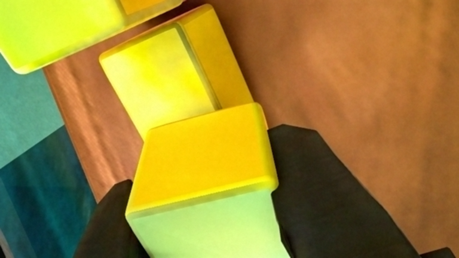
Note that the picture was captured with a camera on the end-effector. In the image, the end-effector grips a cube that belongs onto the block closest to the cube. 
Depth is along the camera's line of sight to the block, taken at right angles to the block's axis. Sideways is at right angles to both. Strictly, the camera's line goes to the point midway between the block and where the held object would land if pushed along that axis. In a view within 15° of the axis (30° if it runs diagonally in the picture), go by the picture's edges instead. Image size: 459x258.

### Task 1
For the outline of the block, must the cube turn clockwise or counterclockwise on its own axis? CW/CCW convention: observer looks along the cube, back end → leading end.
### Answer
counterclockwise
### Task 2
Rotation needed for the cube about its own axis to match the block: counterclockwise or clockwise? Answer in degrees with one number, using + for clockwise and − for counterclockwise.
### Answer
-9
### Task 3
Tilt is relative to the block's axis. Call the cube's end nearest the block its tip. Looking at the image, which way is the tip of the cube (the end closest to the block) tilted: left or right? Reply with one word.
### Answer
left
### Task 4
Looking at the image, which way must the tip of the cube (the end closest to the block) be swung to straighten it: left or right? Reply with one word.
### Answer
right
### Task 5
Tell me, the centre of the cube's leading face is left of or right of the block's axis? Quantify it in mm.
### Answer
right, 11.3 mm
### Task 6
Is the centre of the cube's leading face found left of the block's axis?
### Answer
no
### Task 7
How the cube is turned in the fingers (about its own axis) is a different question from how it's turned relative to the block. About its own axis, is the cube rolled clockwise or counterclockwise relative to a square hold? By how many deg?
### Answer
clockwise, 8°
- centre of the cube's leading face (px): (218, 157)
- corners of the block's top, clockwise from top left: (93, 57), (177, 18), (267, 209), (188, 223)
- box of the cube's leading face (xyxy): [144, 96, 283, 207]
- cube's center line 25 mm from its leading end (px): (219, 232)
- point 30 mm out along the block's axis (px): (134, 200)
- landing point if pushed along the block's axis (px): (226, 142)
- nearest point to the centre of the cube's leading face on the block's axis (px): (173, 150)
